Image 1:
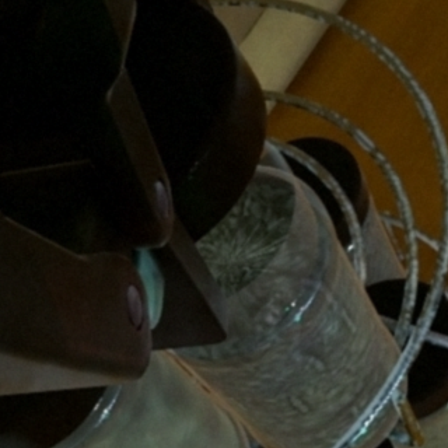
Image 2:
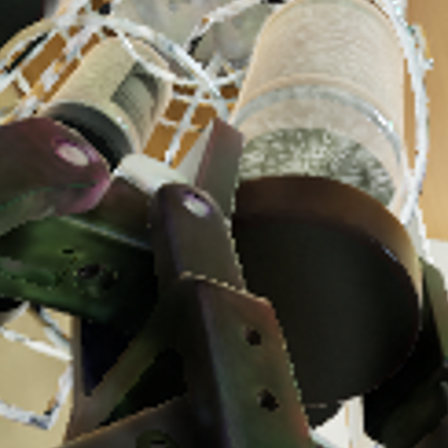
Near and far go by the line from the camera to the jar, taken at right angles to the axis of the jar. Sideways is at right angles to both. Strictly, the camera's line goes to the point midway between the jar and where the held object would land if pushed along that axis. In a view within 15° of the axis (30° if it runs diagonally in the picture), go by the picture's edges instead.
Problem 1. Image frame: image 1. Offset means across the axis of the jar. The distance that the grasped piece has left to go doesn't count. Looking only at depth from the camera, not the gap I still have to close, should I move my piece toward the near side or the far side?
Toward the far side.
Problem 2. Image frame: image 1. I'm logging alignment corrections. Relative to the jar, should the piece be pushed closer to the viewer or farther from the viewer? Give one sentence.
It should be pushed farther from the viewer.
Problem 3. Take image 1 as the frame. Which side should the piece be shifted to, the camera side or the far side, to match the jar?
The far side, 1.0 mm.
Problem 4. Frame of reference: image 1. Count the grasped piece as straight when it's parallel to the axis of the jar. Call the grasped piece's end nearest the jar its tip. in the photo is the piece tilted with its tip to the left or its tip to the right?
right
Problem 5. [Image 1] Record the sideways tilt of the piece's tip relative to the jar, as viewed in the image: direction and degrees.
Right, 3°
